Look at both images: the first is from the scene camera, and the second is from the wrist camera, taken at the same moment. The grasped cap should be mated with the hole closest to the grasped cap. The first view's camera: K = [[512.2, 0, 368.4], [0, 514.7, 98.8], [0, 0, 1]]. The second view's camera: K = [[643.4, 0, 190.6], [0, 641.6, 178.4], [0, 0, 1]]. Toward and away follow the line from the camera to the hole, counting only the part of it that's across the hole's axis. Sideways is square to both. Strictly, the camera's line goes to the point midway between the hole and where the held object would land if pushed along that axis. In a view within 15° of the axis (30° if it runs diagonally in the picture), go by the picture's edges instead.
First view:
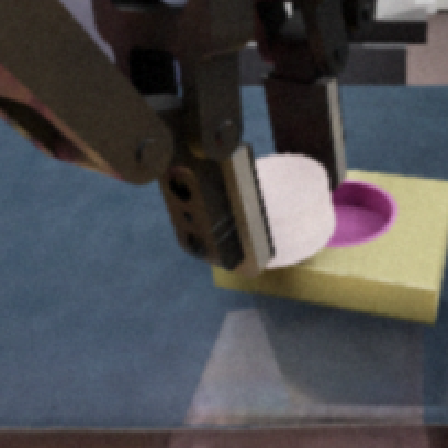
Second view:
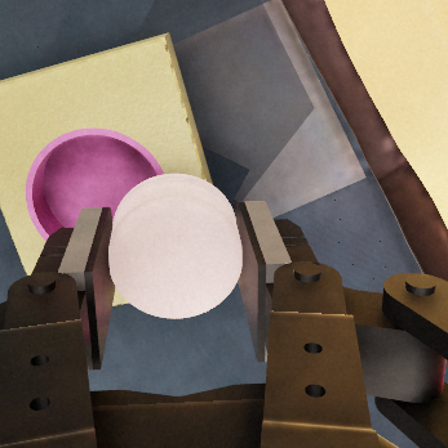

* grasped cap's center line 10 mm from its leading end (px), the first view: (276, 201)
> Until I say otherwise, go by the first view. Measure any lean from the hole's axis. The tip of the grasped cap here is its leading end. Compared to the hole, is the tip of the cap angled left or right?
Right.
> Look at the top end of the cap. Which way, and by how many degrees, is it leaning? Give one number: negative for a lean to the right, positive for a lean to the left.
+5°
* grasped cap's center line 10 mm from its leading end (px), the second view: (175, 249)
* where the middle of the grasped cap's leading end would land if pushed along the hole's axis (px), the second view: (175, 227)
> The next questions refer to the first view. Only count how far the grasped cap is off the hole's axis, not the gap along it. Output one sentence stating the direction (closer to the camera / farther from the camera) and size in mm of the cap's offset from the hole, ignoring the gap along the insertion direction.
The cap is 11.6 mm closer to the camera.
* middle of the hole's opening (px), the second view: (97, 199)
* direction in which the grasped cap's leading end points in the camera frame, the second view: [-0.04, -0.34, 0.94]
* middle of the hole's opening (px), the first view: (340, 209)
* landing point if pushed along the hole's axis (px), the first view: (283, 237)
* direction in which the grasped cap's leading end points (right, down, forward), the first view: [0.10, 0.89, 0.44]
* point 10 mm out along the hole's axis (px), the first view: (338, 183)
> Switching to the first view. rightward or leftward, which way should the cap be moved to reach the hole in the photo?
rightward
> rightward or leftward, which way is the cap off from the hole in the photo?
leftward
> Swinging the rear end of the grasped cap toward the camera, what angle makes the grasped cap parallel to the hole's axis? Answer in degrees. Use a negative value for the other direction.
-3
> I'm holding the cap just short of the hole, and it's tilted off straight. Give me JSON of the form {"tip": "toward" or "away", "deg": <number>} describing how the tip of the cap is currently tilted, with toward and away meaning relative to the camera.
{"tip": "away", "deg": 3}
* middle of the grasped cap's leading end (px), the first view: (282, 228)
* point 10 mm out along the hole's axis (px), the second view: (89, 212)
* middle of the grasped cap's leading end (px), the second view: (174, 231)
